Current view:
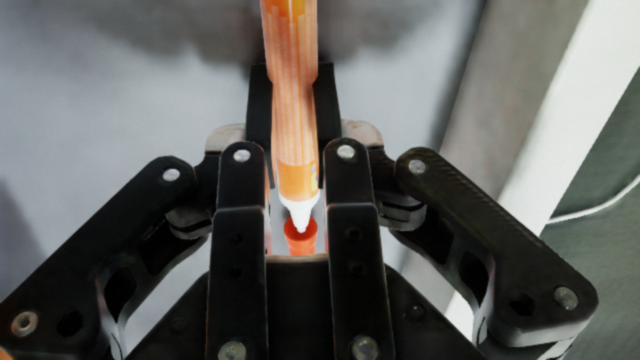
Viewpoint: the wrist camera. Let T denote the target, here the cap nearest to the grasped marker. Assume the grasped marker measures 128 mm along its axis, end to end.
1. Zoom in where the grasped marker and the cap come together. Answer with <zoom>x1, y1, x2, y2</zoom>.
<zoom>260, 190, 360, 290</zoom>
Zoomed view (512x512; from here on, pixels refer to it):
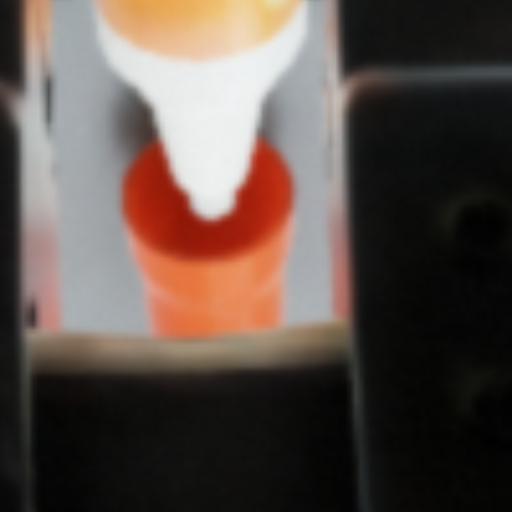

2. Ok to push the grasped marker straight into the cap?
Yes. It's lined up and straight, so push it straight in.
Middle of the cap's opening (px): [207, 192]
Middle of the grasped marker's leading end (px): [212, 205]
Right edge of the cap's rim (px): [284, 187]
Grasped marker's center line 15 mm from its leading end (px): [206, 91]
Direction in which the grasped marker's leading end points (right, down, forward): [0.01, 0.66, 0.75]
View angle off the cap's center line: 37°
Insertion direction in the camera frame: [0.01, 0.66, 0.75]

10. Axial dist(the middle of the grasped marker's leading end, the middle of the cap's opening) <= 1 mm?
Yes
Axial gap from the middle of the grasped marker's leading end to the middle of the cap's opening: 0.6 mm
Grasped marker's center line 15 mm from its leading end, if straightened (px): [205, 91]
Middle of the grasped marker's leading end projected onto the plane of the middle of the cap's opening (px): [212, 210]
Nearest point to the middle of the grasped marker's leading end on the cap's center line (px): [207, 188]
